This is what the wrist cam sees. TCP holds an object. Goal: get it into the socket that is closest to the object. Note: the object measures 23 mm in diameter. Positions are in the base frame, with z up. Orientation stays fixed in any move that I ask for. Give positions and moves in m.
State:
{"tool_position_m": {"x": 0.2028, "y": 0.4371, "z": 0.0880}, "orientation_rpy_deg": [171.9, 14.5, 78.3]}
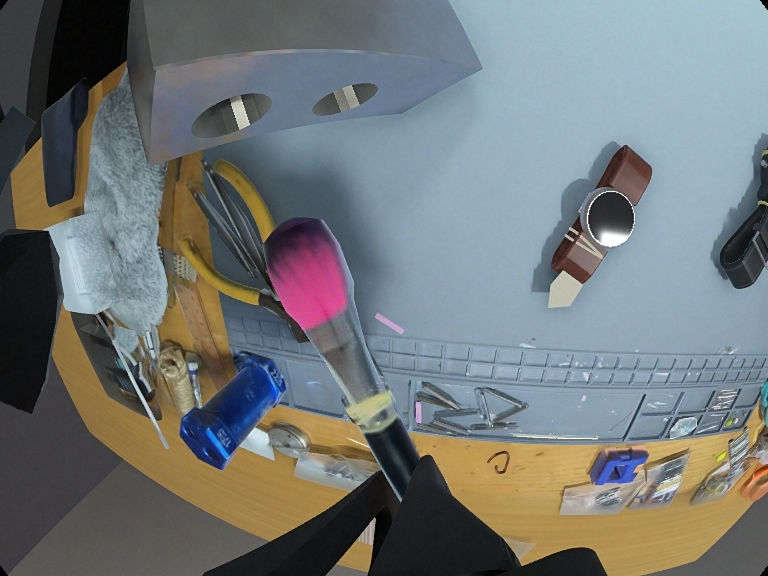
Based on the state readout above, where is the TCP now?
{"x": 0.2028, "y": 0.4371, "z": 0.0880}
